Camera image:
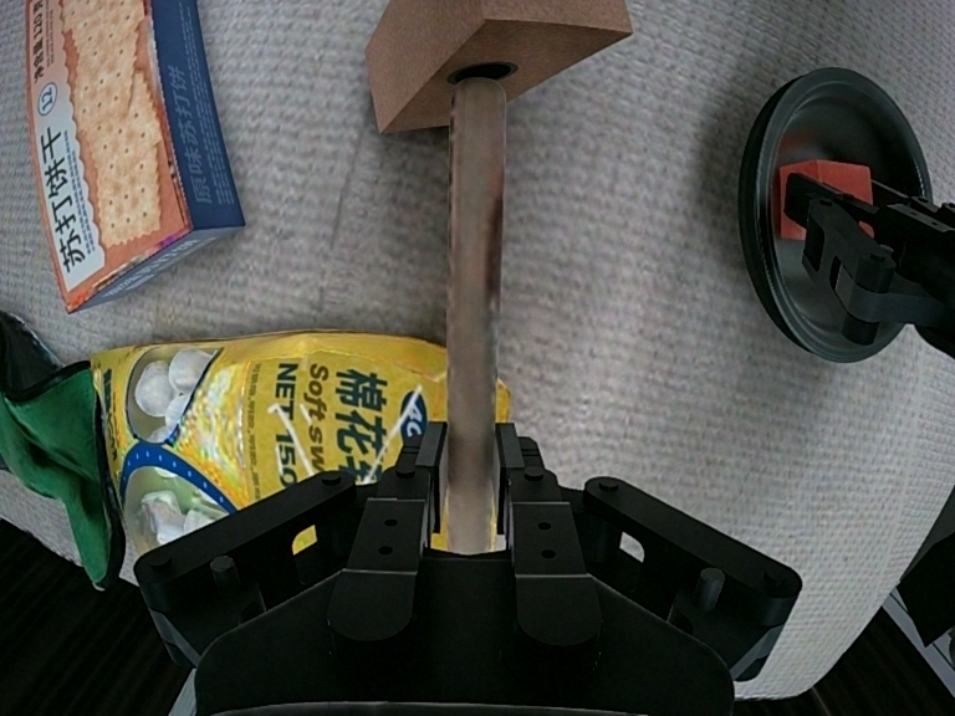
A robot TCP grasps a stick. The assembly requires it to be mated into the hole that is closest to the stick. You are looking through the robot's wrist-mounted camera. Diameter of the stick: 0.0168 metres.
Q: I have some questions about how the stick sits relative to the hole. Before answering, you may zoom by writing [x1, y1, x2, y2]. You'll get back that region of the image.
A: [370, 10, 620, 260]
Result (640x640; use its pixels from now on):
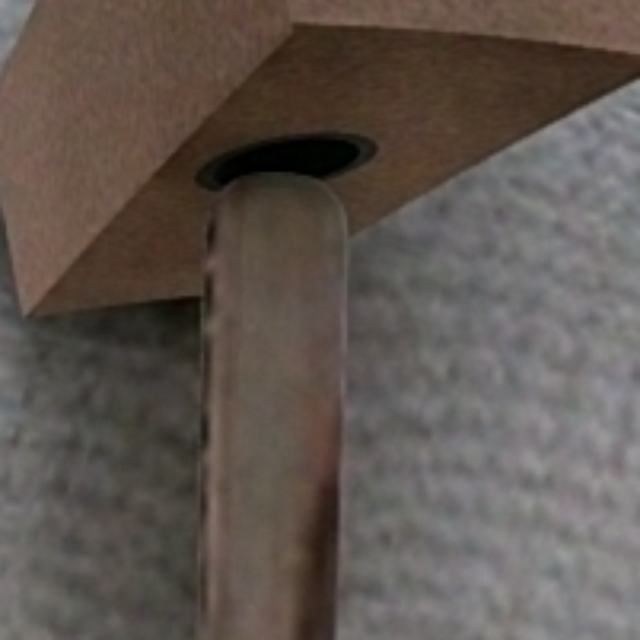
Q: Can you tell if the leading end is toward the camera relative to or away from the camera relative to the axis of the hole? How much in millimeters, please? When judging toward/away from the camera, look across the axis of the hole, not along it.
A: away, 0.8 mm
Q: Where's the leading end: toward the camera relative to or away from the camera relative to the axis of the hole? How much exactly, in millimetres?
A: away, 0.8 mm
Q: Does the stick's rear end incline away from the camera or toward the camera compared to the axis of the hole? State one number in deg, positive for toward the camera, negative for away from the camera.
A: 2
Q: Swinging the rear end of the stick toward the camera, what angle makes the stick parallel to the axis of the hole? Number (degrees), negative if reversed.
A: -2
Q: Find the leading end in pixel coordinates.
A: (277,186)
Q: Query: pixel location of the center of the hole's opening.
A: (286,164)
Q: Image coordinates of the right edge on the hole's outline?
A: (359,151)
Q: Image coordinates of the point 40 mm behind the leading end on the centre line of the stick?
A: (269,510)
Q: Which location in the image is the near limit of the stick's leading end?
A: (273,168)
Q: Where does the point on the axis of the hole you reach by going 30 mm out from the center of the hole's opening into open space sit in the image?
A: (333,401)
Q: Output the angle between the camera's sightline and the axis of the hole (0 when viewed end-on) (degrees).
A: 73 deg
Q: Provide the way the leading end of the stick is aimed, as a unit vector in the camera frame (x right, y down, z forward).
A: [0.02, -0.96, -0.27]
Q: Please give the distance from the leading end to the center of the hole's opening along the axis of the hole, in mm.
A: 2.4 mm
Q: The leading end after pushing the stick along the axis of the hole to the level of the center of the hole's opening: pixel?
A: (273,168)
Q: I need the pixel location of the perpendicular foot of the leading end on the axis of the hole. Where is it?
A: (290,182)
